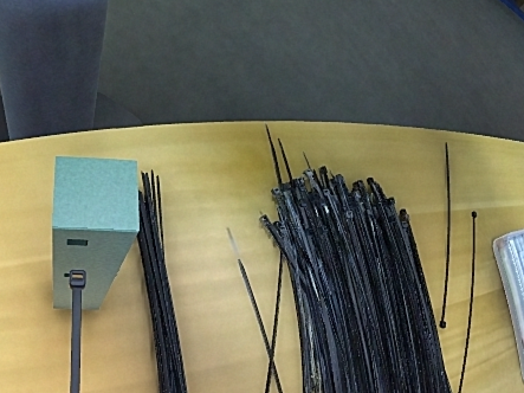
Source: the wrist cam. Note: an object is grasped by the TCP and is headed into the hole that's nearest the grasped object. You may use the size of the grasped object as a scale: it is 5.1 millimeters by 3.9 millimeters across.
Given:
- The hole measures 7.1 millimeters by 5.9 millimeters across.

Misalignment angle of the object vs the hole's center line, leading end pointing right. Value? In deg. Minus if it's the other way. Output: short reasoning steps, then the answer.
Leading end at (77, 271)
30 mm back along its center line: (75, 367)
If it were straight, that would be at (75, 368)
The difference has a component of 0.5 px right
At about 3.39 px/mm, that's 0.5 / 3.39 = 0.1 mm
Its back end leans asin(0.1 / 30) = 0° that way
Answer: 0
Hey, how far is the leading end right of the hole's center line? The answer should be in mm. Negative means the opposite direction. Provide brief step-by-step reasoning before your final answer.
Leading end at (77, 271), hole at (77, 242)
Gap along the axis ≈ 12.2 mm
Pushed straight in, it lands at (78, 235)
Its miss has a component of 1.0 px right
Scale that way ≈ 3.06 px/mm
Offset = 1.0 / 3.06 = 0.3 mm
Answer: 0.3
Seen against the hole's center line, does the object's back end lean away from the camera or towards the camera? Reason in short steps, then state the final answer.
If it were straight, the object would be seen about 74° from end-on
It's seen about 68° from end-on
Its back end leans 74 - 68 = 6° towards the camera, so its leading end points away from the camera
Answer: towards
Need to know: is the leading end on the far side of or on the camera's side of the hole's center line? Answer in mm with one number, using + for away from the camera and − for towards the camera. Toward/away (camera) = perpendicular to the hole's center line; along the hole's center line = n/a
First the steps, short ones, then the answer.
Leading end at (77, 271), hole at (77, 242)
Gap along the axis ≈ 12.2 mm
Pushed straight in, it lands at (78, 235)
Its miss has a component of 7.4 px towards the camera
Scale that way ≈ 1.07 px/mm
Offset = 7.4 / 1.07 = 6.9 mm
Answer: -6.9
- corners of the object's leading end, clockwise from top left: (69, 268), (86, 269), (85, 274), (69, 273)
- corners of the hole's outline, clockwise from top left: (66, 239), (88, 239), (87, 245), (66, 245)
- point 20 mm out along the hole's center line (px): (75, 300)
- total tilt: 6°
